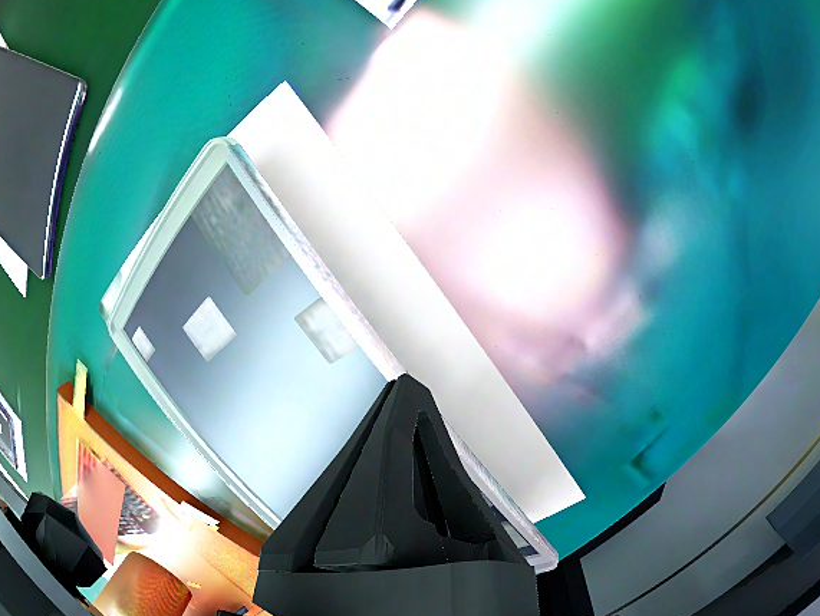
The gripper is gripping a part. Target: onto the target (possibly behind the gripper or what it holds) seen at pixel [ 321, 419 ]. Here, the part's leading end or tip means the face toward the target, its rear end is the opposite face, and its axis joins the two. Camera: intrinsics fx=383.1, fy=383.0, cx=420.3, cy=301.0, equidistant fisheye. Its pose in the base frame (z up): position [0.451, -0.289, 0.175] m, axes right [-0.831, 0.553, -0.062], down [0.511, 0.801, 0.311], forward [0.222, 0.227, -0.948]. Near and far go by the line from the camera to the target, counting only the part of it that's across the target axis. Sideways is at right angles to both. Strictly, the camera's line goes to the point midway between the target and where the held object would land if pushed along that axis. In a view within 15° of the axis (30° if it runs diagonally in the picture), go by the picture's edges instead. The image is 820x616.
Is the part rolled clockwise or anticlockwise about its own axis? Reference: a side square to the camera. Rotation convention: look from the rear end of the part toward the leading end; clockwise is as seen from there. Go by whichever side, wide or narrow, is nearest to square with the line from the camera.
clockwise
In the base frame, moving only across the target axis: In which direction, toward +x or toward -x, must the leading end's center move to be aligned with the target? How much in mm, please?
-x, 2 mm
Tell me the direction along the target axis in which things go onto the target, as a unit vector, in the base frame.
[0.00, 0.00, -1.00]
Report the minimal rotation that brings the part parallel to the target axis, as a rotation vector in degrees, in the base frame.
[-2, -12, 0]
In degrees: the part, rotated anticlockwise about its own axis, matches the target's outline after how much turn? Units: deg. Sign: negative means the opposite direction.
-1
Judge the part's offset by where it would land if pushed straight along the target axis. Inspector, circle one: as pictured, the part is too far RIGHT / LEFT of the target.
Left
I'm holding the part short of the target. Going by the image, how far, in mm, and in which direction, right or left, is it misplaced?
3 mm, left
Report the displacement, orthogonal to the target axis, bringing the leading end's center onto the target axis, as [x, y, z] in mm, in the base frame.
[-2.2, 2.4, 0.0]
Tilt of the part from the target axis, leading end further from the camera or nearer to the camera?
nearer
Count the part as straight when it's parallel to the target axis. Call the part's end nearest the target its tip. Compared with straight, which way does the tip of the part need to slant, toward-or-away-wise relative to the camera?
Away from the camera
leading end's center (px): (300, 447)
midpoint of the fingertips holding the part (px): (408, 385)
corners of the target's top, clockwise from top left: (285, 80), (586, 497), (362, 581), (94, 305)
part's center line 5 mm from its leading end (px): (296, 454)
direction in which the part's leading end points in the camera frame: [0.26, -0.38, 0.89]
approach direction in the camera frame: [0.06, -0.31, 0.95]
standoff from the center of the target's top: 28 mm
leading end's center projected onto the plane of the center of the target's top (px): (316, 417)
